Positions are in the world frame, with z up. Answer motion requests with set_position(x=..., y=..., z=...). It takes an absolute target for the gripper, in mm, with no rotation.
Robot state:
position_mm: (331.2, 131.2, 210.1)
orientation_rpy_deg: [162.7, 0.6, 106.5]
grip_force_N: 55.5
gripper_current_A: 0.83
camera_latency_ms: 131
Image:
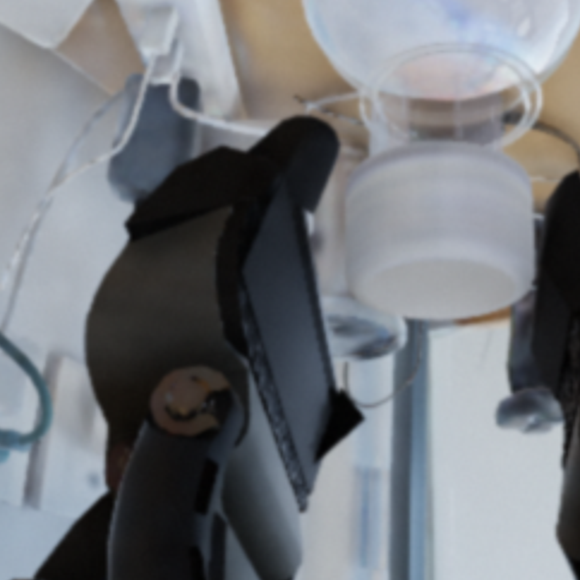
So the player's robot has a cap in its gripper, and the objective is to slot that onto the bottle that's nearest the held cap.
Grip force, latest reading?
55.5 N

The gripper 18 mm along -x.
set_position(x=313.2, y=131.2, z=210.1)

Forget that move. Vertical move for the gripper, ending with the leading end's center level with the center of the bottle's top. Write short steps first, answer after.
Now at (331.2, 131.2, 210.1)
Move by (0.0, 0.0, -7.4)
x: 331.2 + 0.0 = 331.2
y: 131.2 + 0.0 = 131.2
z: 210.1 - 7.4 = 202.7
Answer: set_position(x=331.2, y=131.2, z=202.7)
